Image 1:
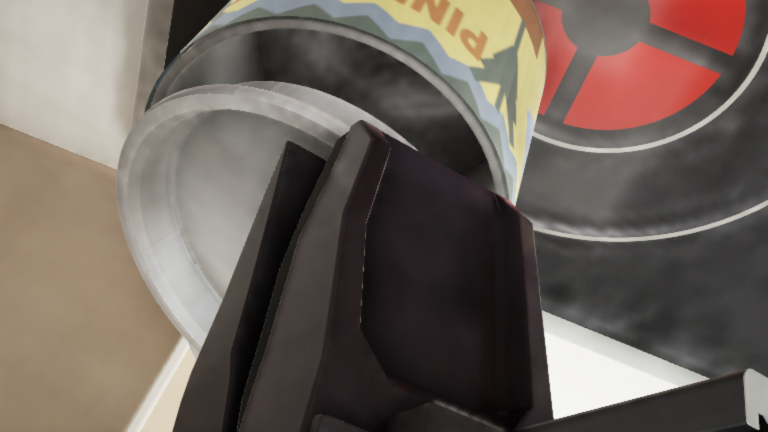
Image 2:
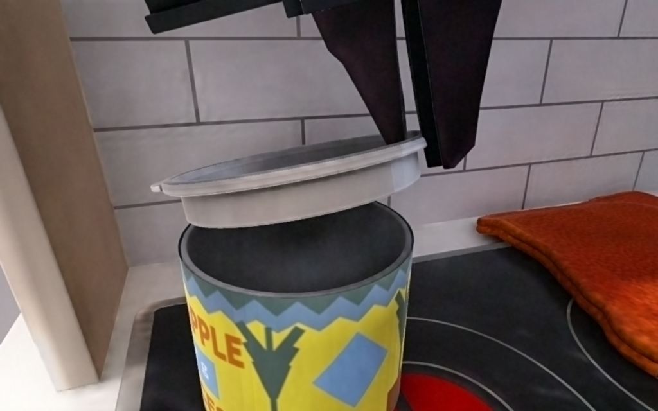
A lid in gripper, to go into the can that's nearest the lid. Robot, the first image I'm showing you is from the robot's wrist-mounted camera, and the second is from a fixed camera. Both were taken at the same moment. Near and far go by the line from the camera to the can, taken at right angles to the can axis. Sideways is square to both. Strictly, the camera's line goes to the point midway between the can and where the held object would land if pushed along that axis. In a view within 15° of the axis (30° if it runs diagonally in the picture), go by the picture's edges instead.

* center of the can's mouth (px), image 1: (318, 196)
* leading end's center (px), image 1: (324, 251)
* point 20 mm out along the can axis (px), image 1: (276, 272)
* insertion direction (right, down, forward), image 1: [0.25, -0.58, 0.78]
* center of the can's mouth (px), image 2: (298, 229)
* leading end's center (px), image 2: (304, 192)
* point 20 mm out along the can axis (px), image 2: (296, 160)
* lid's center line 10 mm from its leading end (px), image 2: (297, 153)
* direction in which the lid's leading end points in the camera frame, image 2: [0.18, 0.96, 0.21]
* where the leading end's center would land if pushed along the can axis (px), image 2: (305, 237)
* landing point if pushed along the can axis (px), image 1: (348, 203)
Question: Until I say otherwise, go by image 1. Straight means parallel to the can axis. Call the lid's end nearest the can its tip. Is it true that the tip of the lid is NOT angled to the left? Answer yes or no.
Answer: yes
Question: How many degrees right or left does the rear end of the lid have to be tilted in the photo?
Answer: 13° right.
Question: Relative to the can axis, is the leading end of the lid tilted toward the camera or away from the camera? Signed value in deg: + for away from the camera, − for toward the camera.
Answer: -8
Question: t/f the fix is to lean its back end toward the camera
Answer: true
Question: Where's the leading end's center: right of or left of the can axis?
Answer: right
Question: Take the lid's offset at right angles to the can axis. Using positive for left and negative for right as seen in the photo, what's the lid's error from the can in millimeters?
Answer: -4.9 mm
